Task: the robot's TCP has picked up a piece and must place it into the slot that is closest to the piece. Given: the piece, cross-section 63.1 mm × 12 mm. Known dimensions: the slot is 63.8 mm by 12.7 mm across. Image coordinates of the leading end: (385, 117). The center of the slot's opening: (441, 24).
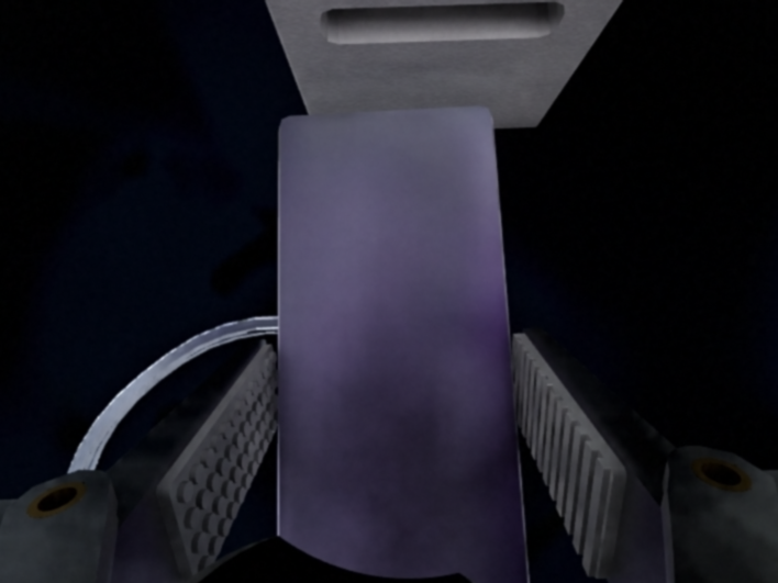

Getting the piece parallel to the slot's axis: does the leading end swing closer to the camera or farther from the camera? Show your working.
If it were straight, the piece would be seen about 62° from end-on
It's seen about 56° from end-on
Its back end leans 62 - 56 = 6° closer to the camera, so its leading end points farther from the camera
Answer: Closer
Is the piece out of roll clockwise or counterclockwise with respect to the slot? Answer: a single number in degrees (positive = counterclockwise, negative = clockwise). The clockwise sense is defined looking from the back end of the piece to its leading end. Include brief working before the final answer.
Across its leading end, its midline runs from (284, 122) to (487, 112)
Matched to the slot, that would run from (283, 120) to (486, 114)
So it's rolled about 2° counterclockwise
Answer: 2
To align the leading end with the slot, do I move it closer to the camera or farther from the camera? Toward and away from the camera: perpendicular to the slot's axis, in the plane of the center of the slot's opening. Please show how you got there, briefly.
Leading end at (385, 117), slot at (441, 24)
Gap along the axis ≈ 16.0 mm
Pushed straight in, it lands at (383, 65)
Its miss has a component of 36.3 px farther from the camera
Scale that way ≈ 2.42 px/mm
Offset = 36.3 / 2.42 = 15.0 mm
Answer: Closer
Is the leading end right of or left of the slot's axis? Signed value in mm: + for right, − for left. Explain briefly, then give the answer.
Leading end at (385, 117), slot at (441, 24)
Gap along the axis ≈ 16.0 mm
Pushed straight in, it lands at (383, 65)
Its miss has a component of 60.0 px left
Scale that way ≈ 3.54 px/mm
Offset = 60.0 / 3.54 = 16.9 mm
Answer: -16.9
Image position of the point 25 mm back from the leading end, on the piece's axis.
(388, 195)
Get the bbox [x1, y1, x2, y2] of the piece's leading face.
[285, 101, 487, 131]
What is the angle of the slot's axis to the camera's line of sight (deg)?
53
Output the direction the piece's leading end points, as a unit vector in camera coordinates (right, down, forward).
[-0.04, -0.99, 0.15]
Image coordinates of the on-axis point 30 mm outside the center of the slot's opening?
(447, 135)
